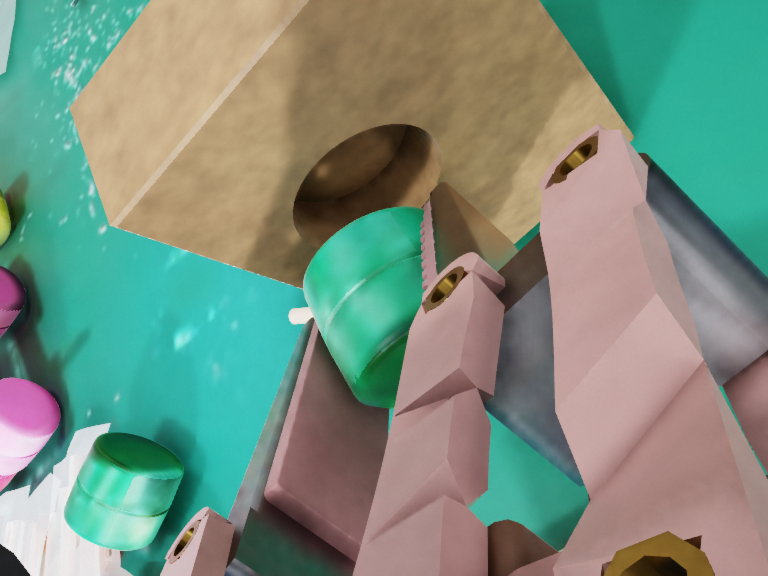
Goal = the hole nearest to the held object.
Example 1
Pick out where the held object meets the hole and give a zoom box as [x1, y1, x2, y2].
[160, 30, 490, 360]
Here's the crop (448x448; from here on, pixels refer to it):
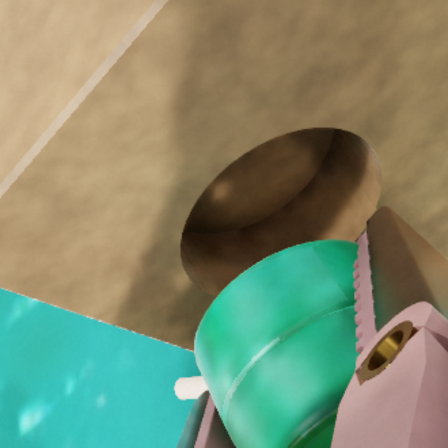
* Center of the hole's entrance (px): [284, 220]
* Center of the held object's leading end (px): [288, 312]
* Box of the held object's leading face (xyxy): [191, 234, 380, 381]
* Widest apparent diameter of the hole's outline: 225 px
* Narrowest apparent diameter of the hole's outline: 140 px
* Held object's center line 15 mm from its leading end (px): [332, 388]
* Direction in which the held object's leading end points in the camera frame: [-0.43, -0.74, 0.52]
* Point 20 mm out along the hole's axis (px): [346, 314]
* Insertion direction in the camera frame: [-0.44, -0.73, 0.52]
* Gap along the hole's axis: 10.5 mm
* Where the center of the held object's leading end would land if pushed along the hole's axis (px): [259, 264]
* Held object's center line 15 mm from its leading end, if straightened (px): [334, 387]
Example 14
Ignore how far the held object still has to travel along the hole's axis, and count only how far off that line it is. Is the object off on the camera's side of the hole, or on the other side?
the other side
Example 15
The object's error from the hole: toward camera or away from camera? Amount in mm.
Away from camera, 6.1 mm.
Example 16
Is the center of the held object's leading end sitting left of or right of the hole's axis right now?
Left
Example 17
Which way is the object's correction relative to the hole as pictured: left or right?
Right
